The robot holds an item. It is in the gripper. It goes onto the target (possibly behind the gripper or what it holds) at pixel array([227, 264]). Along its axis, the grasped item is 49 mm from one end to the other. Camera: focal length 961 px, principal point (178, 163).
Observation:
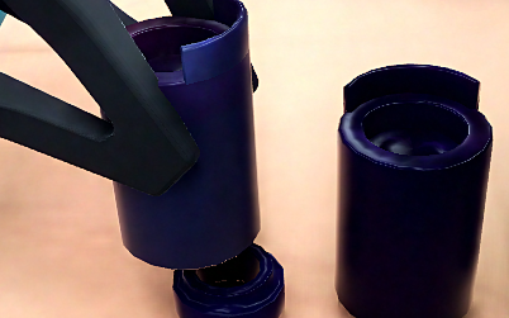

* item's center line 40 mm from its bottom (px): (171, 61)
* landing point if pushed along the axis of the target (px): (193, 263)
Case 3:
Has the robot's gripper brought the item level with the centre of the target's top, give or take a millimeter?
no
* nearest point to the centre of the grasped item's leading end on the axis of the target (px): (225, 228)
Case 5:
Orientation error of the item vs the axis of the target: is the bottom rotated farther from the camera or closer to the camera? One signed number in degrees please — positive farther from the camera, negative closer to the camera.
-1
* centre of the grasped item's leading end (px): (190, 227)
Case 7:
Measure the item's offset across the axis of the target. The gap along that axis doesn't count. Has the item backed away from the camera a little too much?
Yes
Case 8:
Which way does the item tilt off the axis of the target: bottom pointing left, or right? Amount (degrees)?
right, 1°
